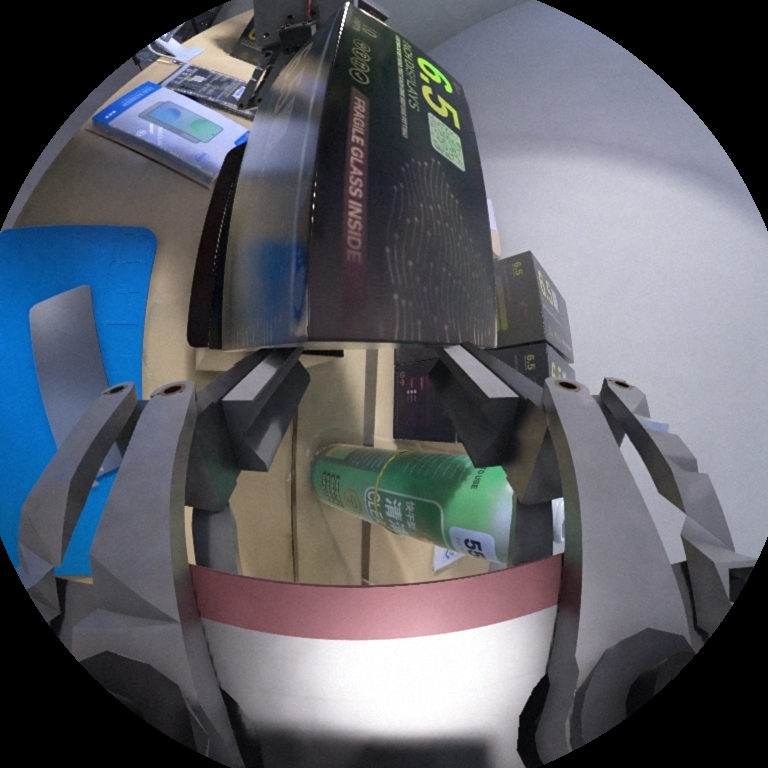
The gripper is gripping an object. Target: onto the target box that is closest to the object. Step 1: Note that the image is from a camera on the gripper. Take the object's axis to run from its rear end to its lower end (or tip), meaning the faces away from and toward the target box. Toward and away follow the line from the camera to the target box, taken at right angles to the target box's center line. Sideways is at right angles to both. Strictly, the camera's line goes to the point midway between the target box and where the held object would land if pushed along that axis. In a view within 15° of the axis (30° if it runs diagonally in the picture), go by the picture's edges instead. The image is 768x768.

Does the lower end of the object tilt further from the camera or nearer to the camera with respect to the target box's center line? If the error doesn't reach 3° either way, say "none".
further

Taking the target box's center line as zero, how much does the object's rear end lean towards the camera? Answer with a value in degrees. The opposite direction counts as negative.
7.5

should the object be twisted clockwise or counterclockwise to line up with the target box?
clockwise

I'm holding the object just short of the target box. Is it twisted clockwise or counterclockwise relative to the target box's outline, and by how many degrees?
Counterclockwise, 4.6 degrees.
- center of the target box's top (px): [287, 234]
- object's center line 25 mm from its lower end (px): [325, 198]
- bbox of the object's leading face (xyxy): [221, 104, 364, 352]
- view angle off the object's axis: 37.5°
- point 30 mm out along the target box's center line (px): [308, 211]
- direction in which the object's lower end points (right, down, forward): [-0.68, -0.07, 0.73]
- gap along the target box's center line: 25.3 mm
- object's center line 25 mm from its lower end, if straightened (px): [326, 193]
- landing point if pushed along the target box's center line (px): [287, 233]
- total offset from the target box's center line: 0.4 mm
